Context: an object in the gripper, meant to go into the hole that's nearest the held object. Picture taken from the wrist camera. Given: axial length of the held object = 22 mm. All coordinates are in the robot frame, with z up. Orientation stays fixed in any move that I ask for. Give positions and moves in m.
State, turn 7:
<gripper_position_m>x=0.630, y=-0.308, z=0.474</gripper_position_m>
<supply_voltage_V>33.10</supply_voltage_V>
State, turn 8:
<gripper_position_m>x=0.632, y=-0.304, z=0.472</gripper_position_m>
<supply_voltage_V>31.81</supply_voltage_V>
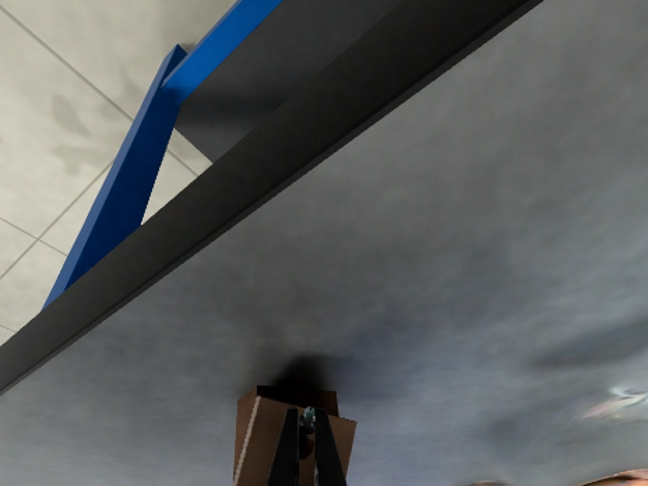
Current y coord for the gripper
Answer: -0.304 m
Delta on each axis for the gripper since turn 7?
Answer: x=0.002, y=0.004, z=-0.002
